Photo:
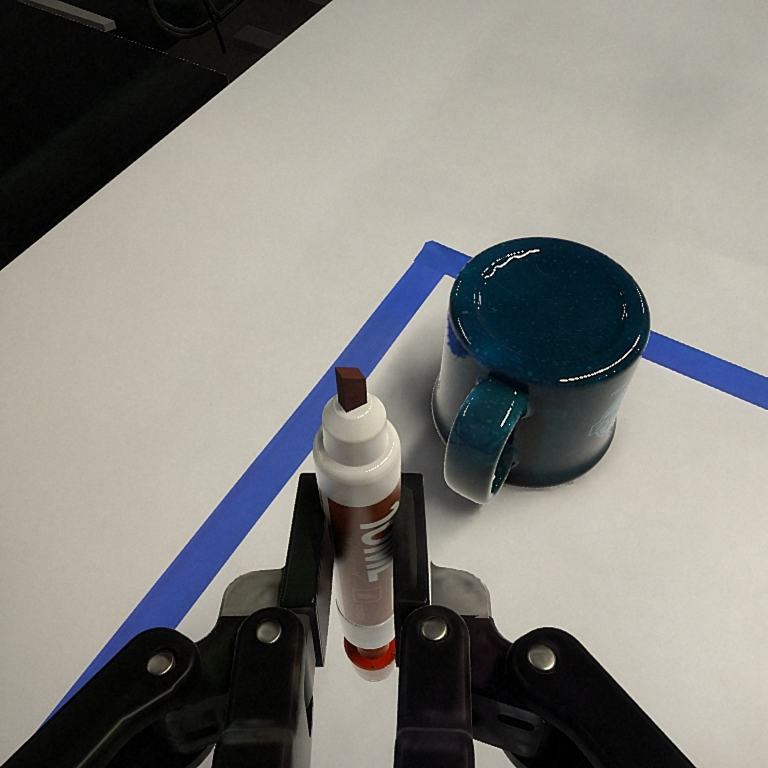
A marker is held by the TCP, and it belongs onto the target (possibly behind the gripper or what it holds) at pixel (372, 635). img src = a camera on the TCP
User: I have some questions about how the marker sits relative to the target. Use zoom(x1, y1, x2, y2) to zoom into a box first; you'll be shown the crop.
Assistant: zoom(300, 540, 440, 680)
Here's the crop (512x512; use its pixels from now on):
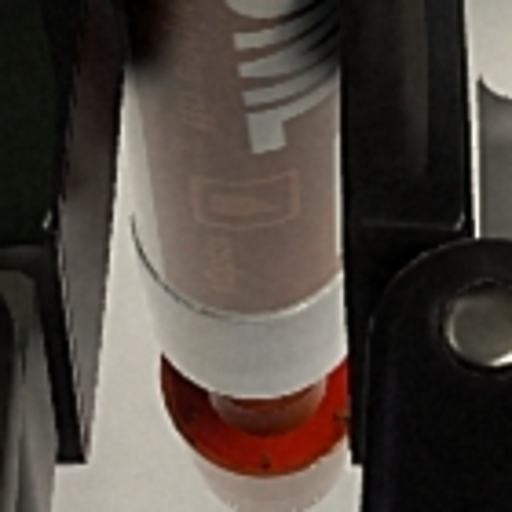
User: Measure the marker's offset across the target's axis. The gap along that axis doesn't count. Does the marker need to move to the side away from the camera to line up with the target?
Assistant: Yes
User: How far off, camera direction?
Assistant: 2.9 mm too close to the camera.
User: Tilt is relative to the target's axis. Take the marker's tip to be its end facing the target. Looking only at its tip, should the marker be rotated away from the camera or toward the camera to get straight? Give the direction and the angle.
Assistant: Away from the camera, 3°
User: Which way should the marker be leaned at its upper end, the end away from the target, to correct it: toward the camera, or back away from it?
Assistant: Toward the camera
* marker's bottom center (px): (256, 287)
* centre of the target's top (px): (264, 347)
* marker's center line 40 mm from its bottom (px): (239, 64)
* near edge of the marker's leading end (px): (266, 400)
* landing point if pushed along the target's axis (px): (264, 381)
